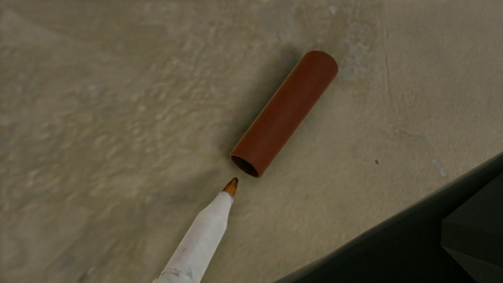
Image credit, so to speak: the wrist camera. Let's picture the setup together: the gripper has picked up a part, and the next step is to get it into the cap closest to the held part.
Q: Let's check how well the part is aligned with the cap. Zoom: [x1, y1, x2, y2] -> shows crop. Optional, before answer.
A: [160, 120, 280, 240]
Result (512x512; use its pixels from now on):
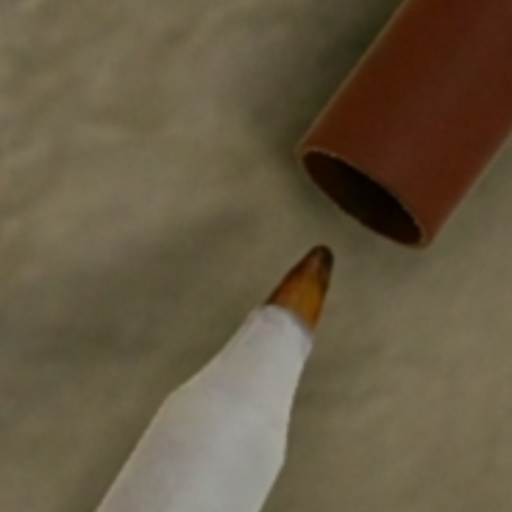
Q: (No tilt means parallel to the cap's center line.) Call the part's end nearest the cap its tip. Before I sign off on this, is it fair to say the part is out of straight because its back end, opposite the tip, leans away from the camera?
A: No
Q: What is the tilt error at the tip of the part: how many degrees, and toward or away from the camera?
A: 24° away from the camera
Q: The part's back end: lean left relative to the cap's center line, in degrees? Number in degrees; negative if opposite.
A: -6
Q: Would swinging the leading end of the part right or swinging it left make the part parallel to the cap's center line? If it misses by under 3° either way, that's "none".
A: right
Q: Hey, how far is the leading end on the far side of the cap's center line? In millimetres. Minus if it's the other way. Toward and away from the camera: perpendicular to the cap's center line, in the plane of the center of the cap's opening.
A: 1.8
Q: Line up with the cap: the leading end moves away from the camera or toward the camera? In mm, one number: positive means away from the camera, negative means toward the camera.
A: -1.8
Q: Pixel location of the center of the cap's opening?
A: (362, 198)
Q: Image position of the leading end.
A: (325, 249)
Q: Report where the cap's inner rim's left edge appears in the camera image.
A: (304, 154)
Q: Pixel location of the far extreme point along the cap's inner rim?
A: (350, 214)
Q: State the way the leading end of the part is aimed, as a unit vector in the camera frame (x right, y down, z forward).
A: [0.36, -0.62, 0.70]
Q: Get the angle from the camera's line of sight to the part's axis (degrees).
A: 51°
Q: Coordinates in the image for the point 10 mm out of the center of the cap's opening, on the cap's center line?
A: (271, 320)
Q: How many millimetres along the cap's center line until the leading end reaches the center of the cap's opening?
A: 3.7 mm
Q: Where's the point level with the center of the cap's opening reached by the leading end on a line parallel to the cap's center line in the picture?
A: (358, 205)
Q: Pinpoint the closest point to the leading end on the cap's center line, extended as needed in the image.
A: (328, 243)
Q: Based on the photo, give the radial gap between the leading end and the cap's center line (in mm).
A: 1.8 mm
